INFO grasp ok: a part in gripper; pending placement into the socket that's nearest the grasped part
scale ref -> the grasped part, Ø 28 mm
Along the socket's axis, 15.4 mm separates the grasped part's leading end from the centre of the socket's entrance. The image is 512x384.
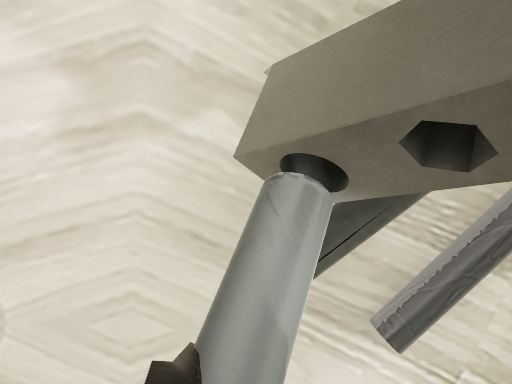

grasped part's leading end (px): (296, 197)
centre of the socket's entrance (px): (313, 173)
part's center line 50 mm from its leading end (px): (256, 312)
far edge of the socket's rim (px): (308, 188)
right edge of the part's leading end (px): (331, 209)
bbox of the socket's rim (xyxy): [279, 153, 348, 192]
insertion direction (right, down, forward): [0.34, -0.85, 0.40]
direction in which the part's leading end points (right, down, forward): [0.31, -0.71, 0.63]
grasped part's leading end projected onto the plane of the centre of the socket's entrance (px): (308, 164)
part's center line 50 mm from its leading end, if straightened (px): (252, 324)
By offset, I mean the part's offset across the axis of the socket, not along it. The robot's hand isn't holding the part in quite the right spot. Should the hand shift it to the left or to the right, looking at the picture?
It should shift it to the right.
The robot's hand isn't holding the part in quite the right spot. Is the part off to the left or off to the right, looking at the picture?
It's off to the left.
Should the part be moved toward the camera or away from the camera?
away from the camera
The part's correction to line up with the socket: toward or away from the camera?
Away
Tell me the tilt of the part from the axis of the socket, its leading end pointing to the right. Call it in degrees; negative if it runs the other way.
-0.3
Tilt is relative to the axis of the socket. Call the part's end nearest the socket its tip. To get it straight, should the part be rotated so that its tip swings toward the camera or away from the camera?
Toward the camera
